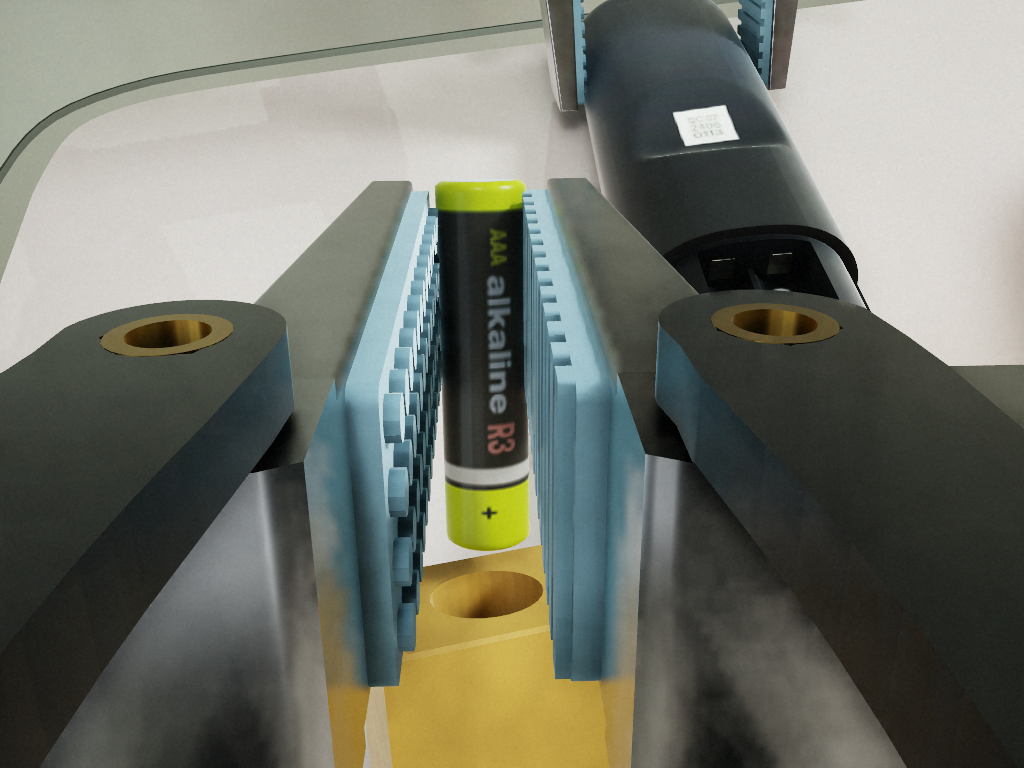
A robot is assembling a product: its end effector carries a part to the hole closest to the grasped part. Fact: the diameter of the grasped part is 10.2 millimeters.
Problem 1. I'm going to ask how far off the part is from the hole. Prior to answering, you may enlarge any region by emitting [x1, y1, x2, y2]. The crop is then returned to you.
[260, 220, 780, 740]
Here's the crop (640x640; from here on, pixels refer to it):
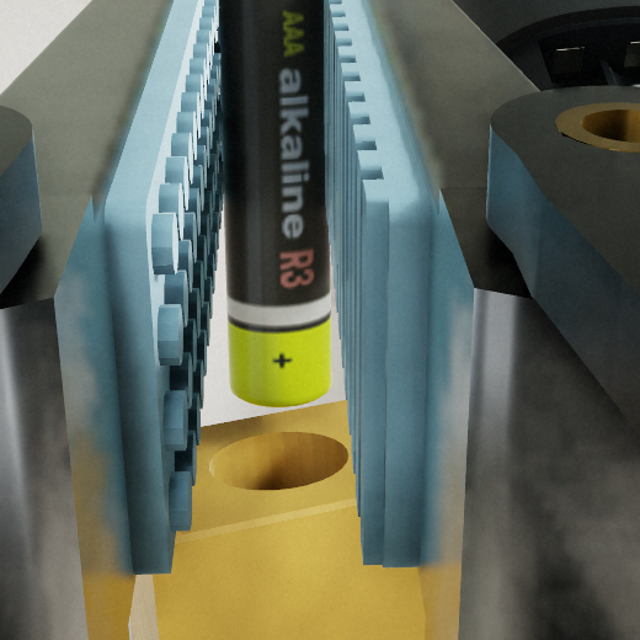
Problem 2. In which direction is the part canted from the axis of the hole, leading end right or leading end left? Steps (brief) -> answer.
Leading end at (280, 399)
30 mm back along its center line: (274, 104)
If it were straight, that would be at (256, 103)
The difference has a component of 17.9 px right
At about 10.51 px/mm, that's 17.9 / 10.51 = 1.7 mm
Its tail end leans asin(1.7 / 30) = 3° that way, so its leading end points left
Answer: left
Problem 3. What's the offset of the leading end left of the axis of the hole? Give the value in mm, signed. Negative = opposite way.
-0.7
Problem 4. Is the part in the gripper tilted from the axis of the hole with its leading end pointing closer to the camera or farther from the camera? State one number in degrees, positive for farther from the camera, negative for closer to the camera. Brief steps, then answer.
If it were straight, the part would be seen about 69° from end-on
It's seen about 67° from end-on
Its tail end leans 69 - 67 = 2° closer to the camera, so its leading end points farther from the camera
Answer: +2
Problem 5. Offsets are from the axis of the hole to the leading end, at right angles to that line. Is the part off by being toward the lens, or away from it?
Away from the lens, 7.6 mm.
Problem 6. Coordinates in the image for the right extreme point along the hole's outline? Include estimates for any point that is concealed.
(348, 453)
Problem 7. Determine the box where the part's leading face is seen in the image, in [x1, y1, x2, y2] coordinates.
[231, 380, 330, 420]
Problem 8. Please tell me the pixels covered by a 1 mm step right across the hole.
10.5
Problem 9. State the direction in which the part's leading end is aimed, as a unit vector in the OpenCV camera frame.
[0.01, 0.97, 0.24]
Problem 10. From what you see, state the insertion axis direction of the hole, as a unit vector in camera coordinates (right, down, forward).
[0.07, 0.98, 0.20]
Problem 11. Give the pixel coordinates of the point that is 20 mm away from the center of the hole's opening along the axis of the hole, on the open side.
(261, 255)
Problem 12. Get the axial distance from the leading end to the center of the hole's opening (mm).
3.1 mm
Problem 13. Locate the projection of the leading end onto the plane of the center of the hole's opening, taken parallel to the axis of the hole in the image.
(283, 428)
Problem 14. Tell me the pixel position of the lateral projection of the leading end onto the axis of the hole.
(276, 428)
